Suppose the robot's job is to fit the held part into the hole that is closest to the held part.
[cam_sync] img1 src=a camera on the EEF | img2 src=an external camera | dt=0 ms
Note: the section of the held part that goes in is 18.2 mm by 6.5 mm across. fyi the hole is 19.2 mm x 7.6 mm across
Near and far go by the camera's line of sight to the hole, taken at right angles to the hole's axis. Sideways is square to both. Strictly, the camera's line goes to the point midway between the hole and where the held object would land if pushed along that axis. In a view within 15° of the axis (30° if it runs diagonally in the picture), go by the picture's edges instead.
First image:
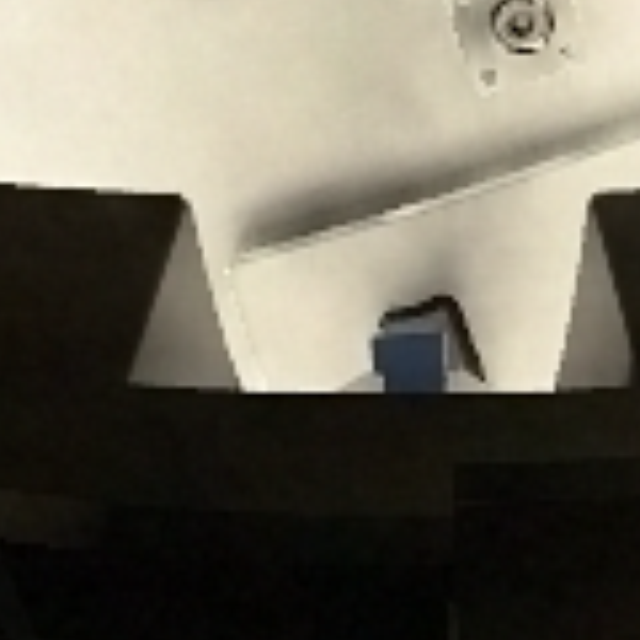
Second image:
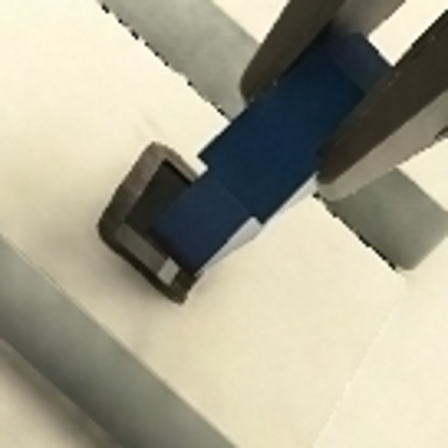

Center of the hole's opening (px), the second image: [166, 221]
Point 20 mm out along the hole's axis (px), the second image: [292, 95]
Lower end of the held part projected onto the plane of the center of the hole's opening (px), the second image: [187, 248]

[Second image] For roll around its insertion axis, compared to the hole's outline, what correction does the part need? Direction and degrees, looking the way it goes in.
Counterclockwise 12°
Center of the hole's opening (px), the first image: [440, 377]

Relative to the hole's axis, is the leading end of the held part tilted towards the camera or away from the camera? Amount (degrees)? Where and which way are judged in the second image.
Towards, 4°
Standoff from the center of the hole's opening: 0.002 m
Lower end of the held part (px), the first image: [416, 379]
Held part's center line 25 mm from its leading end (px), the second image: [363, 68]
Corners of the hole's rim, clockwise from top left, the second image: [164, 156], [220, 207], [169, 287], [112, 236]
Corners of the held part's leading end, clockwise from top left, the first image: [385, 321], [432, 317], [446, 435], [400, 439]
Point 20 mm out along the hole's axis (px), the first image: [440, 419]
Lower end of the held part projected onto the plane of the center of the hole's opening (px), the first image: [416, 375]
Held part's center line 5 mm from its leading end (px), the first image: [416, 391]
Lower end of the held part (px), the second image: [201, 234]
